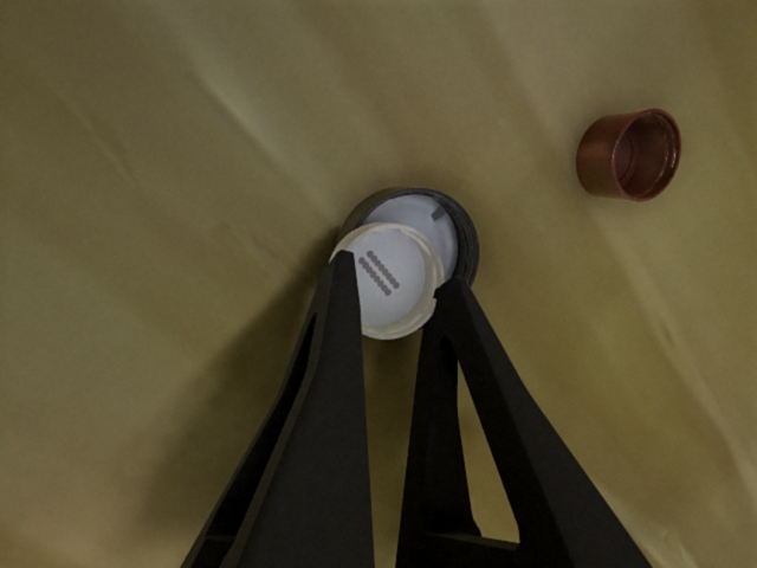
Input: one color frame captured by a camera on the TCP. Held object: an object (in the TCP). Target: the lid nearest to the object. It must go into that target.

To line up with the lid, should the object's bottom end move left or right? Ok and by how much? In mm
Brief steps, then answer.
Leading end at (378, 276), lid at (415, 262)
Gap along the axis ≈ 3.6 mm
Pushed straight in, it lands at (374, 273)
Its miss has a component of 41.3 px left
Scale that way ≈ 3.21 px/mm
Offset = 41.3 / 3.21 = 12.9 mm
Final answer: 12.9 mm right

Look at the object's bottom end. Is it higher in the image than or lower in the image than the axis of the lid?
Lower
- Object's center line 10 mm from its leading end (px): (390, 282)
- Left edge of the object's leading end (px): (325, 280)
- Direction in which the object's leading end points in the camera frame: [-0.32, -0.18, 0.93]
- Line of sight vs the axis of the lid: 27°
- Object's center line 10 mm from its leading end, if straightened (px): (390, 285)
